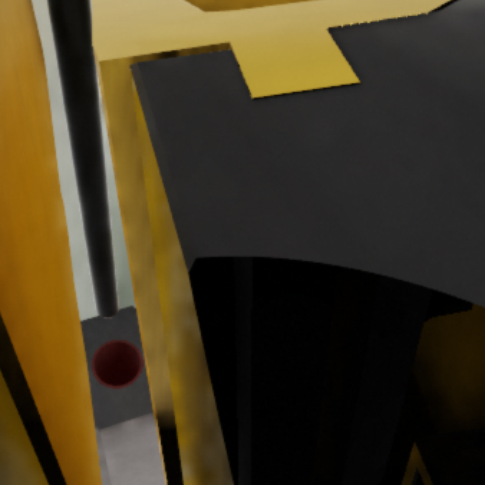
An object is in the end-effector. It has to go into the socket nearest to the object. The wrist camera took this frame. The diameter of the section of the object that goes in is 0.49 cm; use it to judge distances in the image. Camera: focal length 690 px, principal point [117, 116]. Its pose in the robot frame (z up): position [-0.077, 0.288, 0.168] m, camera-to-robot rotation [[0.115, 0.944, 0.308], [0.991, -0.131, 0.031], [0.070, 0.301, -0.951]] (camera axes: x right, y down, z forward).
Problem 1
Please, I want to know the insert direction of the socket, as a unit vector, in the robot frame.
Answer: [0.91, 0.00, -0.42]
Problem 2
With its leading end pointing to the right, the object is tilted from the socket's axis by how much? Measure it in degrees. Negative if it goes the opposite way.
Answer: -1
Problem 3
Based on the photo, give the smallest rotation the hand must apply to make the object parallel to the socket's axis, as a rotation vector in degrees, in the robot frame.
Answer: [0, 5, 1]
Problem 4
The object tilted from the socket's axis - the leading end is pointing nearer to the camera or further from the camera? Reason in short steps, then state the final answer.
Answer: If it were straight, the object would be seen about 32° from end-on
It's seen about 36° from end-on
Its back end leans 36 - 32 = 4° further from the camera, so its leading end points nearer to the camera
Answer: nearer
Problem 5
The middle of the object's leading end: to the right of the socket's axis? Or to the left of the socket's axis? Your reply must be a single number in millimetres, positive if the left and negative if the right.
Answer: 0.2
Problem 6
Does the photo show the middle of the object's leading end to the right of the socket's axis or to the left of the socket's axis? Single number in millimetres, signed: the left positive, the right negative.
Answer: 0.2
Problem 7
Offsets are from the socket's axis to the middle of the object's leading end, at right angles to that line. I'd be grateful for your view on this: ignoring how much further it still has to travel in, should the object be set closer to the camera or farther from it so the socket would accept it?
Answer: closer
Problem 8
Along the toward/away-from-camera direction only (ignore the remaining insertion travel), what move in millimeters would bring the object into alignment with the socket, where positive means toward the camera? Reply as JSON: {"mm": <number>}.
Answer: {"mm": 5.1}
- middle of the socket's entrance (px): [117, 363]
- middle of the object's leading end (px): [107, 311]
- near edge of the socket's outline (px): [120, 385]
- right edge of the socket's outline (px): [140, 359]
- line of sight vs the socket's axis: 28°
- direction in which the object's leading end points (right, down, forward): [0.07, 0.79, 0.61]
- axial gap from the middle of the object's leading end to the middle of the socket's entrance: 10.2 mm
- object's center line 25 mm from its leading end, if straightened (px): [94, 229]
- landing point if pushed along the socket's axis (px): [112, 339]
